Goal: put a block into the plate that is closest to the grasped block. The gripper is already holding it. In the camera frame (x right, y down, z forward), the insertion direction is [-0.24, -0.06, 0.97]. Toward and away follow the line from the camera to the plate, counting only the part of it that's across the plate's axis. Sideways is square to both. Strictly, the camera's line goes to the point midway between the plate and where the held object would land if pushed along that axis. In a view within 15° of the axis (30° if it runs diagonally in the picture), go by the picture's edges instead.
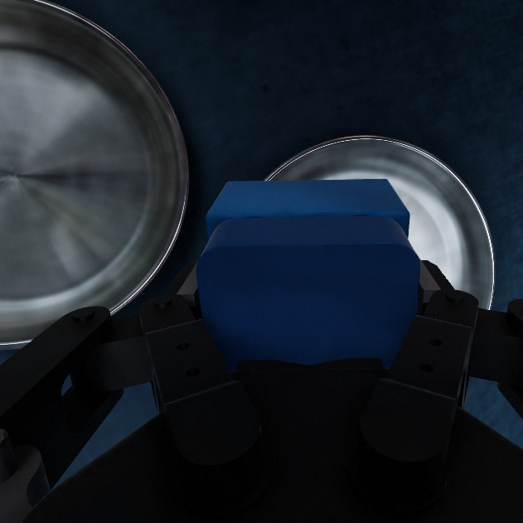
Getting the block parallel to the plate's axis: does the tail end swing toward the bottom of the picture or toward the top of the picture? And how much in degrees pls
Up, 22.1 degrees

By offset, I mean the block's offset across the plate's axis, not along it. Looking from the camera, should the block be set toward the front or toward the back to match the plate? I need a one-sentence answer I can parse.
It should be set toward the back.

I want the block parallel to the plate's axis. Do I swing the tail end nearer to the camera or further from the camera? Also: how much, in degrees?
Further, 2.1 degrees

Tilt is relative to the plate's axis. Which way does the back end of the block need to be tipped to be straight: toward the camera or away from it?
The back end needs to be tipped away from the camera.
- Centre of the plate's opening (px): (369, 283)
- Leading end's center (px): (308, 253)
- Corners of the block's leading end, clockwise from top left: (225, 181), (389, 178), (381, 316), (238, 318)
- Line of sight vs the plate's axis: 25.1 degrees
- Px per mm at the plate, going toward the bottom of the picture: 2.1
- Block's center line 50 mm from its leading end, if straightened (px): (349, 277)
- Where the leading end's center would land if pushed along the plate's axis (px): (298, 247)
